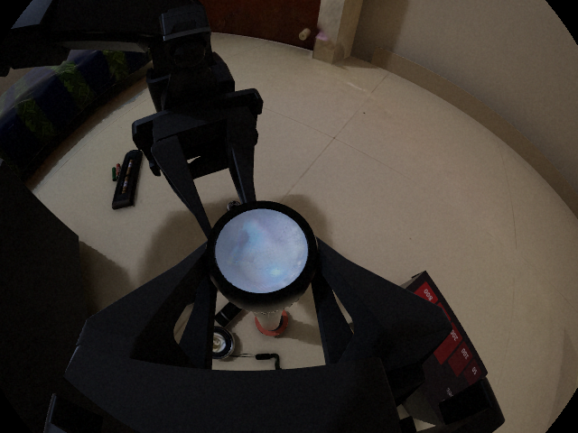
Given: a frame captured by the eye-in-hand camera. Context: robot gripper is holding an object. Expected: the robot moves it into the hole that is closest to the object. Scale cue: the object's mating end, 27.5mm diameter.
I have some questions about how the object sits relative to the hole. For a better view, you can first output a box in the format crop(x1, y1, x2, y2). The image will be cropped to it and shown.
crop(220, 280, 320, 380)
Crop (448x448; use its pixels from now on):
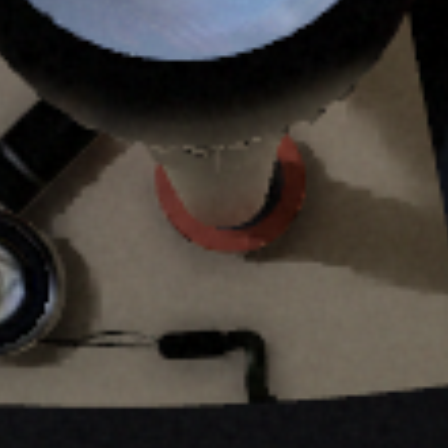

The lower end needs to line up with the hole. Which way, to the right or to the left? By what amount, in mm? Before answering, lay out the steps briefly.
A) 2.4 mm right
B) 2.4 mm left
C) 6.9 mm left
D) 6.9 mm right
Lower end at (222, 185), hole at (230, 179)
Gap along the axis ≈ 2.9 mm
Pushed straight in, it lands at (222, 185)
Its miss has a component of 7.8 px to the left
Scale that way ≈ 3.23 px/mm
Offset = 7.8 / 3.23 = 2.4 mm
Answer: A

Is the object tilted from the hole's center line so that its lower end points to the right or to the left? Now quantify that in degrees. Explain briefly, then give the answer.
Lower end at (222, 185)
50 mm back along its center line: (220, 163)
If it were straight, that would be at (224, 167)
The difference has a component of 4.2 px to the left
At about 3.82 px/mm, that's 4.2 / 3.82 = 1.1 mm
Its top leans asin(1.1 / 50) = 1° that way, so its lower end points to the right
Answer: right, 1 degree

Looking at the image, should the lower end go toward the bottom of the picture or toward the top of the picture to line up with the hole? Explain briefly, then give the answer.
Lower end at (222, 185), hole at (230, 179)
Gap along the axis ≈ 2.9 mm
Pushed straight in, it lands at (222, 185)
Its miss has a component of 6.7 px toward the bottom of the picture
Scale that way ≈ 3.08 px/mm
Offset = 6.7 / 3.08 = 2.2 mm
Answer: up

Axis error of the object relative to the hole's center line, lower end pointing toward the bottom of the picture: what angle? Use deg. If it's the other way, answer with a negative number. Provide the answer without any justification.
+1
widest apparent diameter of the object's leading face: 90 px
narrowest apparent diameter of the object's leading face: 85 px
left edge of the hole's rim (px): (184, 177)
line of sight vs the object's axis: 7 degrees
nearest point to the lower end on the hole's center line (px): (230, 178)
